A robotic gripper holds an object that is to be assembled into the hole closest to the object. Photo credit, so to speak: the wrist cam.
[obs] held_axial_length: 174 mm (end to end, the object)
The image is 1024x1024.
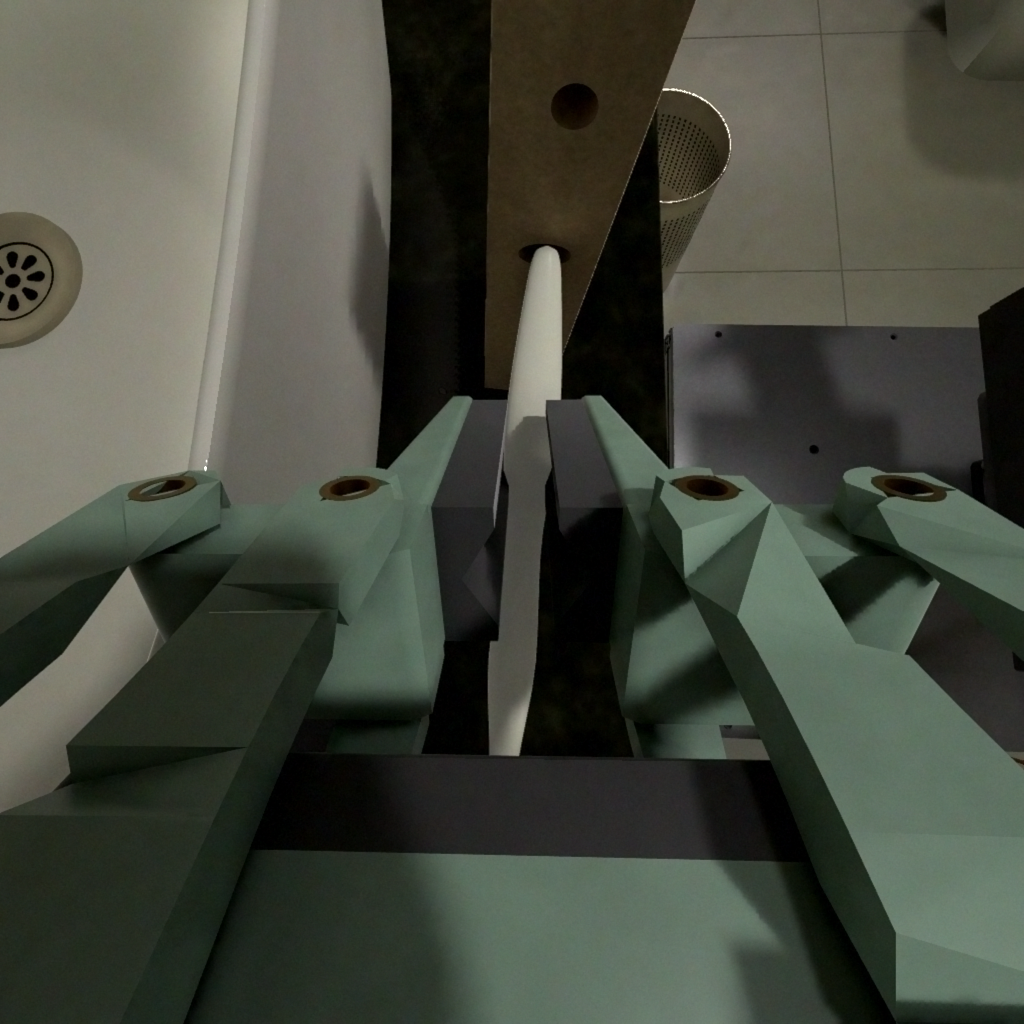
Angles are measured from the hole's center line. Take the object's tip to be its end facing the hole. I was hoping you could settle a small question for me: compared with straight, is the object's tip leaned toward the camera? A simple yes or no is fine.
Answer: No
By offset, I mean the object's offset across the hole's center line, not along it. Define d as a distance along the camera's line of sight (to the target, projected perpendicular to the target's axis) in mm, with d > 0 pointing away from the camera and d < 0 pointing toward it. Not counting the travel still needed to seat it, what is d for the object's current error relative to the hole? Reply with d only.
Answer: -6
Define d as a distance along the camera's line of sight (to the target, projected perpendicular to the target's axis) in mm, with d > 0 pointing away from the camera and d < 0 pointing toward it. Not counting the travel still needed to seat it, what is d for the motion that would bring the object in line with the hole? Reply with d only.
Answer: 6
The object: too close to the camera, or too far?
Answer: Too close
